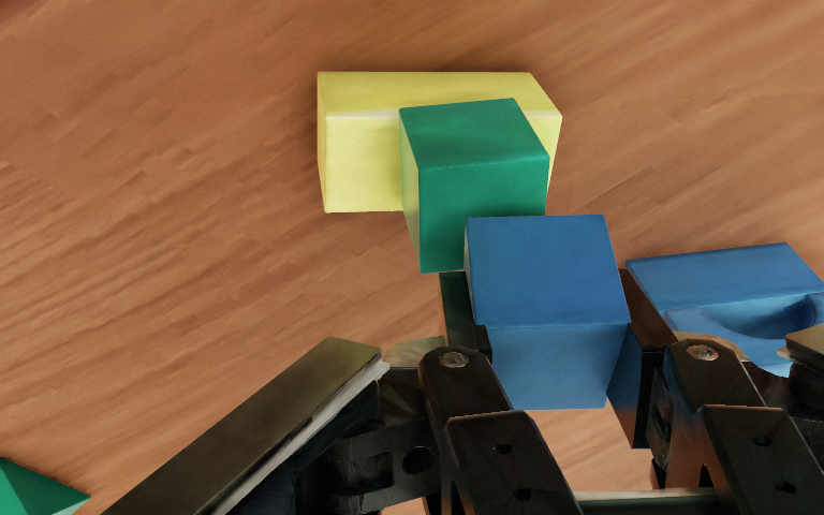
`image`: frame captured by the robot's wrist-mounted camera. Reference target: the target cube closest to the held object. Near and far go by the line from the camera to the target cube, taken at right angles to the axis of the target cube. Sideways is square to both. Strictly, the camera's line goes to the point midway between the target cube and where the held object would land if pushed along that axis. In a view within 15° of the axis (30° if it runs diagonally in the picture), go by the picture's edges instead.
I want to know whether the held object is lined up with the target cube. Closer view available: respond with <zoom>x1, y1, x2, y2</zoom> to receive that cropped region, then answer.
<zoom>360, 100, 690, 430</zoom>
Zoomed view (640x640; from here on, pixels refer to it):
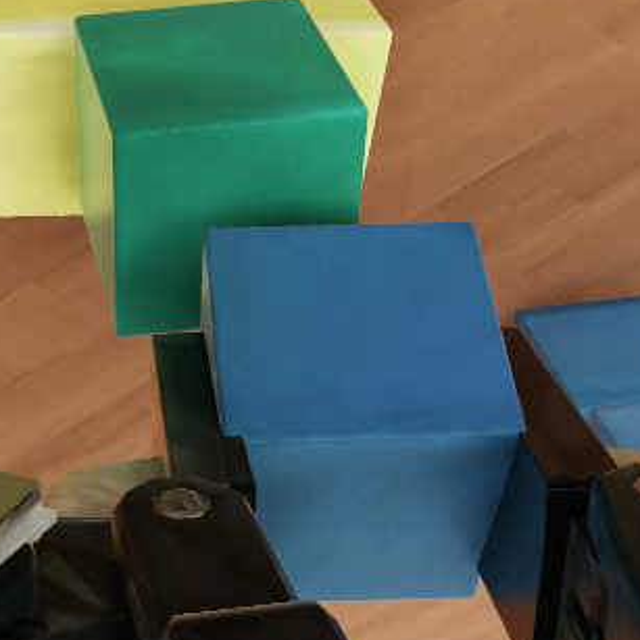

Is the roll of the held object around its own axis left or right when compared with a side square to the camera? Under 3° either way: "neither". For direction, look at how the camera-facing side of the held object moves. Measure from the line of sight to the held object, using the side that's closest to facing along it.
right

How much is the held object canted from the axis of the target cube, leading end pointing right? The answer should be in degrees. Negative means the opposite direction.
12

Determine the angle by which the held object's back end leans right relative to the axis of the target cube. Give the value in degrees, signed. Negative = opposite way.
-12

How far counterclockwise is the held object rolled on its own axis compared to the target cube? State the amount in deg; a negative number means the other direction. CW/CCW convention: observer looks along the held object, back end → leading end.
1

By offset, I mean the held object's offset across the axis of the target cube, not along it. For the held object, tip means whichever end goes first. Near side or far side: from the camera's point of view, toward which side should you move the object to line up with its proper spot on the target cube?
Near side

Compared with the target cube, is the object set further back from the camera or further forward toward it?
Further back

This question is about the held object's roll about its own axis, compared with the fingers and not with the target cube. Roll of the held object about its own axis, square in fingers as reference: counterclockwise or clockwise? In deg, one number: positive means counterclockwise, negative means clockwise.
1

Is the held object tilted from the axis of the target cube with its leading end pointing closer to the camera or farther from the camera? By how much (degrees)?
closer, 7°

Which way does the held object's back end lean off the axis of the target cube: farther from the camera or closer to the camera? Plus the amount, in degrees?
farther, 7°
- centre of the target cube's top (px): (239, 229)
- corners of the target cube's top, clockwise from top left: (111, 134), (373, 107), (352, 314), (115, 342)
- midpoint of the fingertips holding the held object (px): (329, 408)
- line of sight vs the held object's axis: 49°
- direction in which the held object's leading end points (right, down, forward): [-0.02, -0.74, 0.67]
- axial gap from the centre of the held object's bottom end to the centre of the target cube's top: 9.2 mm
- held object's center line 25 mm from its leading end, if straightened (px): (395, 461)
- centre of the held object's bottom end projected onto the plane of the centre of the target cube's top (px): (304, 268)
